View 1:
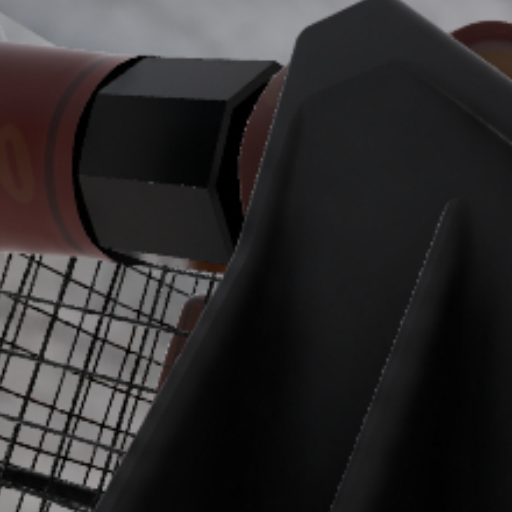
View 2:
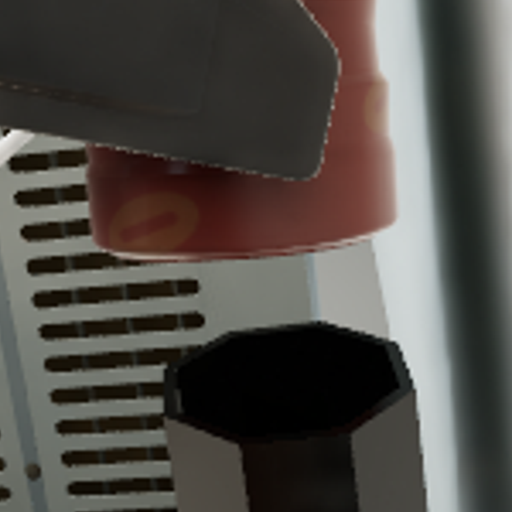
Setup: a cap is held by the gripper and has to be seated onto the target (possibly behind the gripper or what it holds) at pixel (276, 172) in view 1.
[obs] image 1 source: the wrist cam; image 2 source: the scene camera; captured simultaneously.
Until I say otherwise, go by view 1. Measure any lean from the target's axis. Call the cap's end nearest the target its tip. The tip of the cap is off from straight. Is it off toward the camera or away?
away
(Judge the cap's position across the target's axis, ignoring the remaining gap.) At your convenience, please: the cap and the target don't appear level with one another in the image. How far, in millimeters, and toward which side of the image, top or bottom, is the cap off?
Toward the bottom, 0.9 mm
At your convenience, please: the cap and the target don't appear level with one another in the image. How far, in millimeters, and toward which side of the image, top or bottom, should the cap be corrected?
Toward the top, 0.9 mm
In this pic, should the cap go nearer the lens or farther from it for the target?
Farther
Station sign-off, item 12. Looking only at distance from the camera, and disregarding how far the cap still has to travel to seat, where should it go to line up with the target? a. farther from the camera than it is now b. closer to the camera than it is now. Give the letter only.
a
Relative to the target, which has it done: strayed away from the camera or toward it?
toward
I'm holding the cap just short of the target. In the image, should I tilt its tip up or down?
Up
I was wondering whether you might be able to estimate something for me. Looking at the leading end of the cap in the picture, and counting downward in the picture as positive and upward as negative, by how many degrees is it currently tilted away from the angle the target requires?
+6°
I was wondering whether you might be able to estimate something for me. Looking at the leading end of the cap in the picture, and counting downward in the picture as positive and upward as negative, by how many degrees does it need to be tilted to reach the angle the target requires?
-6°
